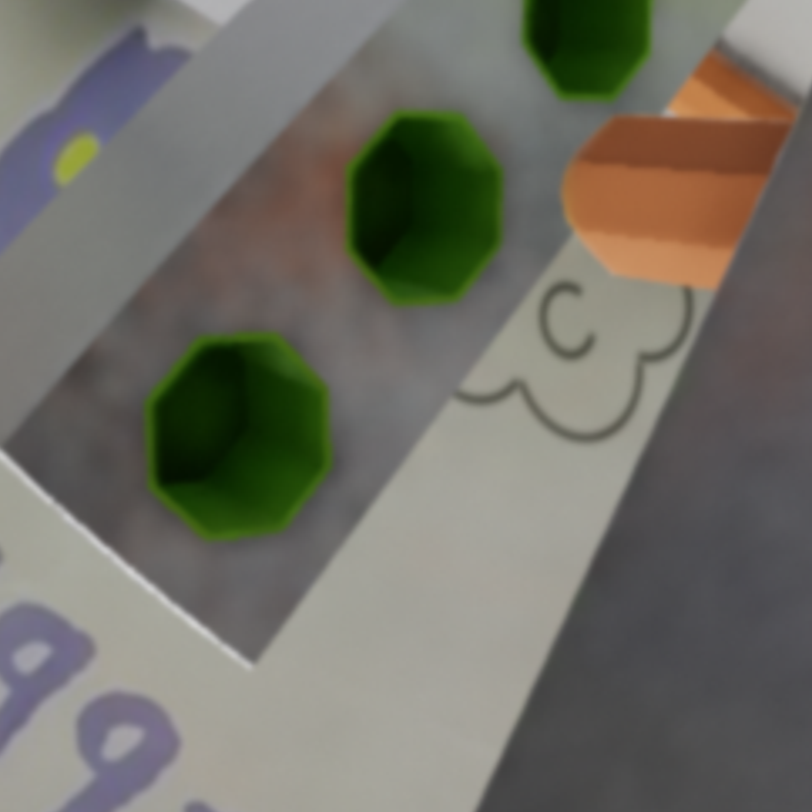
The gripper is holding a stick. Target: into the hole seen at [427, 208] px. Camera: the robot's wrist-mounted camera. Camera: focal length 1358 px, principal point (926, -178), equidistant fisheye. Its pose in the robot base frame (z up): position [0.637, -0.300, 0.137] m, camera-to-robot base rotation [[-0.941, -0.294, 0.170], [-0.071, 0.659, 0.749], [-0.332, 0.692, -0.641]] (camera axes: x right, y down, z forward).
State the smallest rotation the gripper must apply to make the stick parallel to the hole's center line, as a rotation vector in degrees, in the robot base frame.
[0, 0, 0]

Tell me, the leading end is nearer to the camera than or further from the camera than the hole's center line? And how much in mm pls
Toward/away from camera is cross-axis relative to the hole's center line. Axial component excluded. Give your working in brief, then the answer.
Leading end at (597, 190), hole at (427, 208)
Gap along the axis ≈ 13.9 mm
Pushed straight in, it lands at (518, 180)
Its miss has a component of 87.5 px further from the camera
Scale that way ≈ 6.85 px/mm
Offset = 87.5 / 6.85 = 12.8 mm
So: 12.8 mm further

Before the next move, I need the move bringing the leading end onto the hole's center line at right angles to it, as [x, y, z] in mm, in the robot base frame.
[4.8, -7.6, 10.3]

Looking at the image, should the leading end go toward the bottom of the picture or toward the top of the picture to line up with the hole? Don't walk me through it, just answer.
Down
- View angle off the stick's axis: 43 deg
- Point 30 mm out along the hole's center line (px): (609, 237)
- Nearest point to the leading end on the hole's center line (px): (504, 221)
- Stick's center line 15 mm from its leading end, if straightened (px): (696, 200)
